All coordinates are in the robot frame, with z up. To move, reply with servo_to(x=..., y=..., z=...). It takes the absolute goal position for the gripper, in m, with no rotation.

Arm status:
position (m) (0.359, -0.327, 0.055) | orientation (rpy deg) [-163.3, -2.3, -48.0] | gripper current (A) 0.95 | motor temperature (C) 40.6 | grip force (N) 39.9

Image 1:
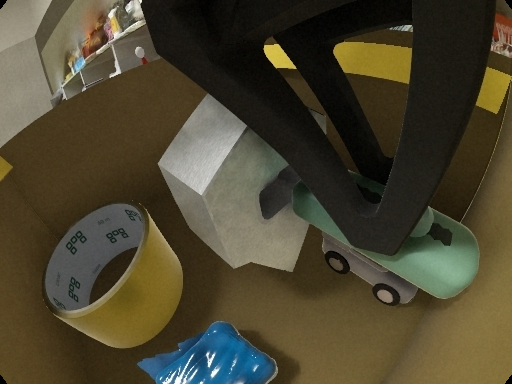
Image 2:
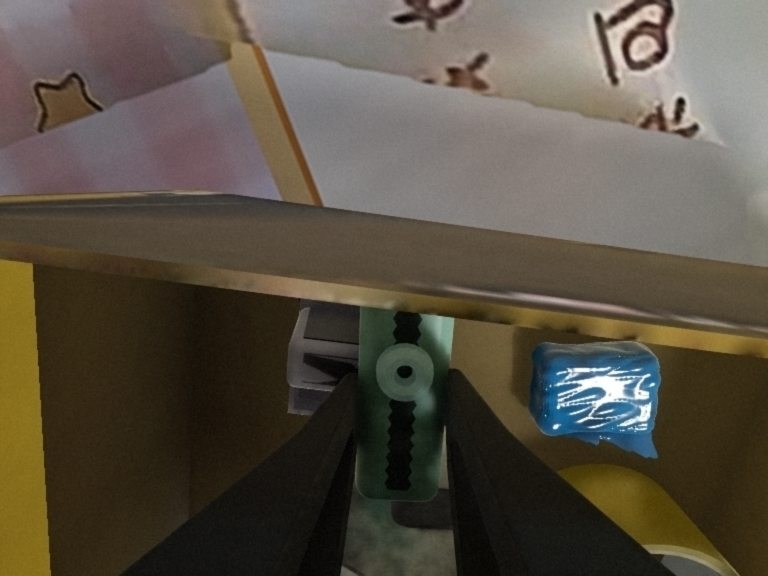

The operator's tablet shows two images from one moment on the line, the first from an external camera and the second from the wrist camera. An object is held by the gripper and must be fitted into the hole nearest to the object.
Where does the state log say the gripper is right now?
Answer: (0.359, -0.327, 0.055)
